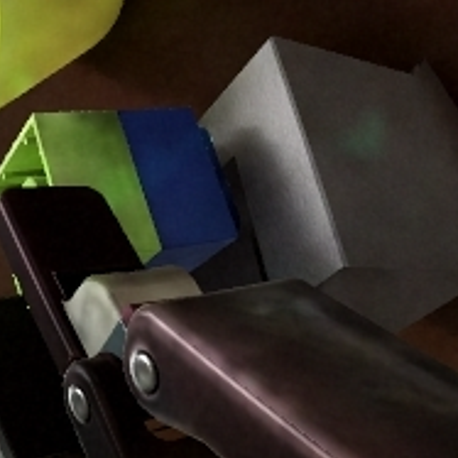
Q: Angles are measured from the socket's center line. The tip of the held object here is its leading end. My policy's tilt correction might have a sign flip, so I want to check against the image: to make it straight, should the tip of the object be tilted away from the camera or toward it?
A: The tip should be tilted toward the camera.
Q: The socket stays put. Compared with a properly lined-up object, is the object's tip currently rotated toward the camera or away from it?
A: The tip is rotated 4.1° away from the camera.
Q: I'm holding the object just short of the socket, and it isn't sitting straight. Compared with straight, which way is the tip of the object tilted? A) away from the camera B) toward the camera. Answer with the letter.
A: A
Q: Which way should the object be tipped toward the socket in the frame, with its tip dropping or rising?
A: dropping
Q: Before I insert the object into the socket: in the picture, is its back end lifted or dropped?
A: Dropped
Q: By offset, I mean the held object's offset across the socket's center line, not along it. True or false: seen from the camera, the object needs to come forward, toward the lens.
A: True
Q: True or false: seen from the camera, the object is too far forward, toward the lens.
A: False
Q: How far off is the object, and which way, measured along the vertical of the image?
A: 11.9 mm toward the top
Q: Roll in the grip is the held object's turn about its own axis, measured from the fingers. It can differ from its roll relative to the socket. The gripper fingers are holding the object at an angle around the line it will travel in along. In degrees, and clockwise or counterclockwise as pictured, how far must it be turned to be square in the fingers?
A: 19.4 degrees, counterclockwise
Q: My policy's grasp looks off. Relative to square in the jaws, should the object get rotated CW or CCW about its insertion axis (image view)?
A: CCW
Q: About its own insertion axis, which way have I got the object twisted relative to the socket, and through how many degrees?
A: Clockwise, through 5.4 degrees.
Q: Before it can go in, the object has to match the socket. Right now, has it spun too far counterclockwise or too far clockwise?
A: clockwise
